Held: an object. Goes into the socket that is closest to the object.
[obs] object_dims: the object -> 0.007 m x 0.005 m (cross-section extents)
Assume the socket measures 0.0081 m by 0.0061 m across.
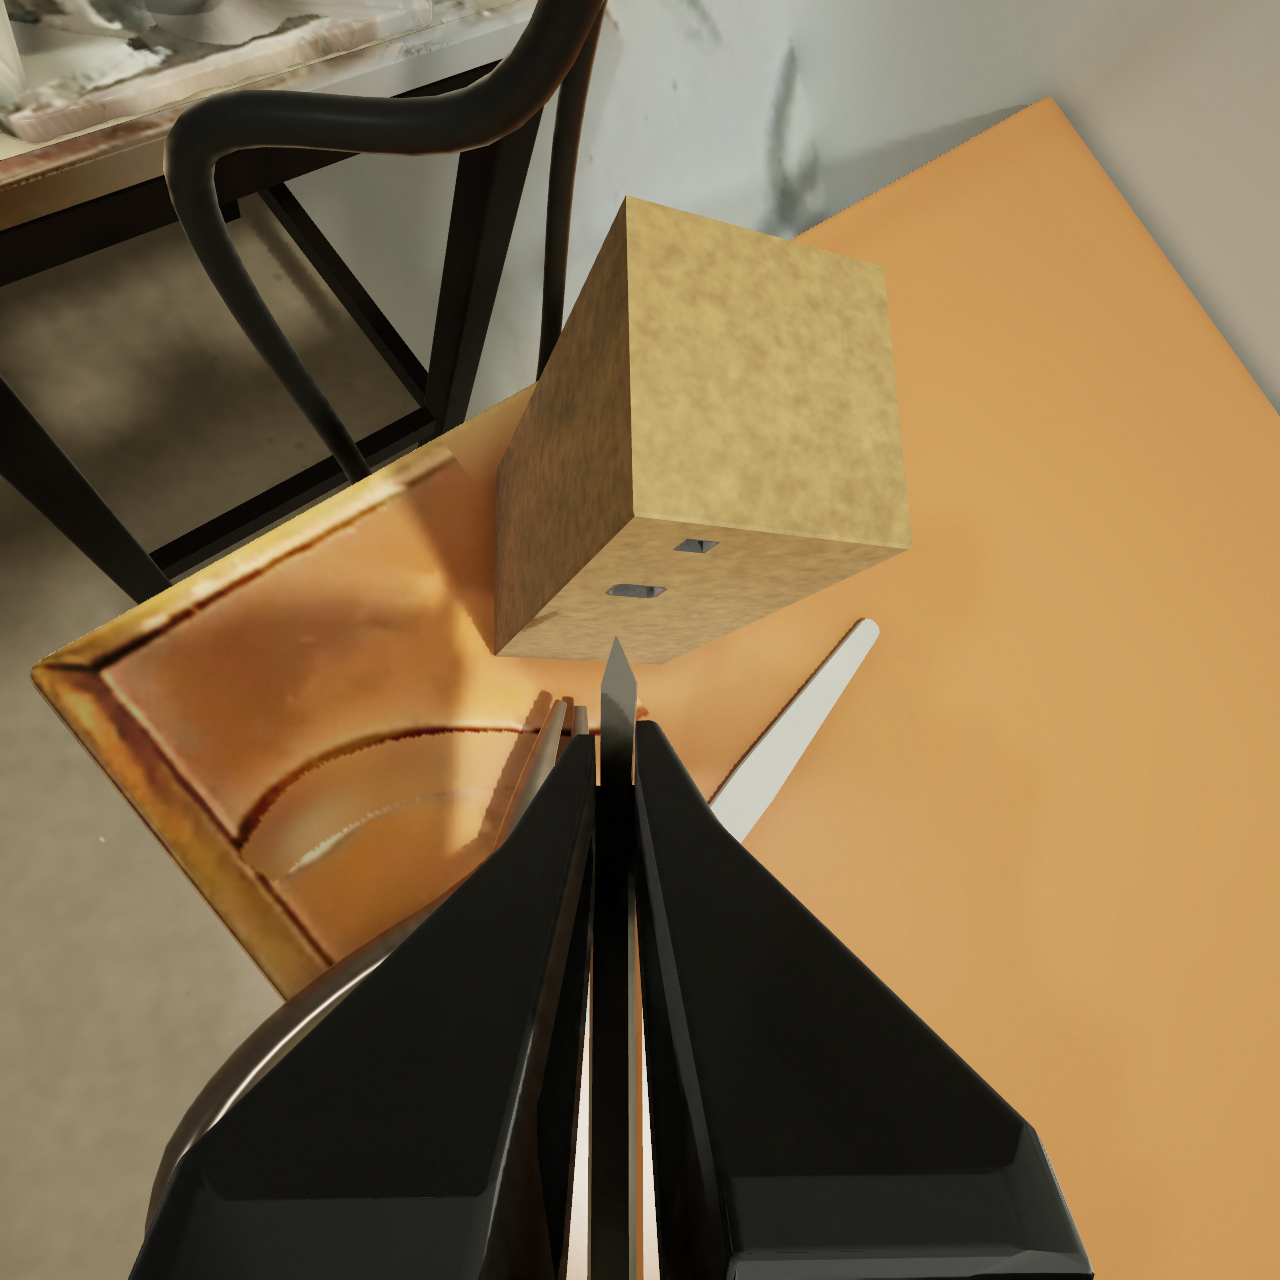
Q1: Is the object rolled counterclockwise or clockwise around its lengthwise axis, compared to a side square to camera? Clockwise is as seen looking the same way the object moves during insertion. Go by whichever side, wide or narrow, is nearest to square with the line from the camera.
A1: counterclockwise
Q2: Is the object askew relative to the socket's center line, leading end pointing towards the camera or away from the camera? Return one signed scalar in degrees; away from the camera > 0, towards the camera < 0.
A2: 0.5
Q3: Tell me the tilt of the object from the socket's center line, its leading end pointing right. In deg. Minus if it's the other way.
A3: 1.1
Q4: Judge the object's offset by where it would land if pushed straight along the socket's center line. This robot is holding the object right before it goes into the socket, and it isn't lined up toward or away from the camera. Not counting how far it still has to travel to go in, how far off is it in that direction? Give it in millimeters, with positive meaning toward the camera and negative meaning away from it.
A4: +2.2 mm
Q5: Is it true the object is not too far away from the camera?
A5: Yes
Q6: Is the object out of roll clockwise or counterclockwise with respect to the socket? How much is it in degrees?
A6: counterclockwise, 37.6 degrees
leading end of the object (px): (616, 635)
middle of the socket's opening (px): (636, 591)
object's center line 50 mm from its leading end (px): (616, 964)
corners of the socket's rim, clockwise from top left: (607, 594), (619, 584), (665, 588), (651, 597)
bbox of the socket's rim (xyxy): [607, 584, 665, 597]
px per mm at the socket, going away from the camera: 1.7
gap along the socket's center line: 8.1 mm
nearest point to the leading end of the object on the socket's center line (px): (637, 638)
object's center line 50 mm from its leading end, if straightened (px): (622, 963)
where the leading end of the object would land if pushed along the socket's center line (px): (616, 587)
